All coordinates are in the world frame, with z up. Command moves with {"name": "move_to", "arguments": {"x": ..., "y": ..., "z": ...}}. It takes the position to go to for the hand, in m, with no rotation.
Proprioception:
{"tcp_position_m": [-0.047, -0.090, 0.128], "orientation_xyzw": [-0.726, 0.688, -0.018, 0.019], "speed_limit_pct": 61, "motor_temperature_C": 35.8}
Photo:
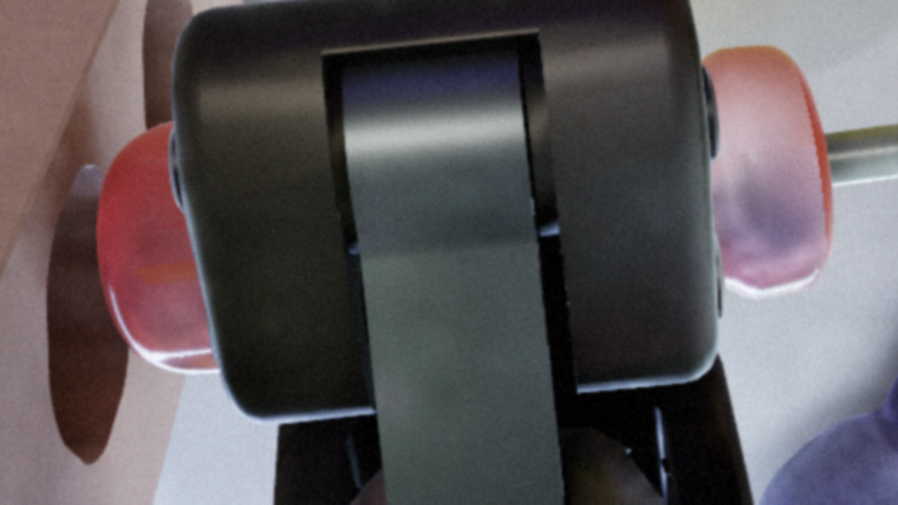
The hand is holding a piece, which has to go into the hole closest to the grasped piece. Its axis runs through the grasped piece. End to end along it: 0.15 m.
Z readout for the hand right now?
0.128 m
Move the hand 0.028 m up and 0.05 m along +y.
{"name": "move_to", "arguments": {"x": -0.047, "y": -0.040, "z": 0.156}}
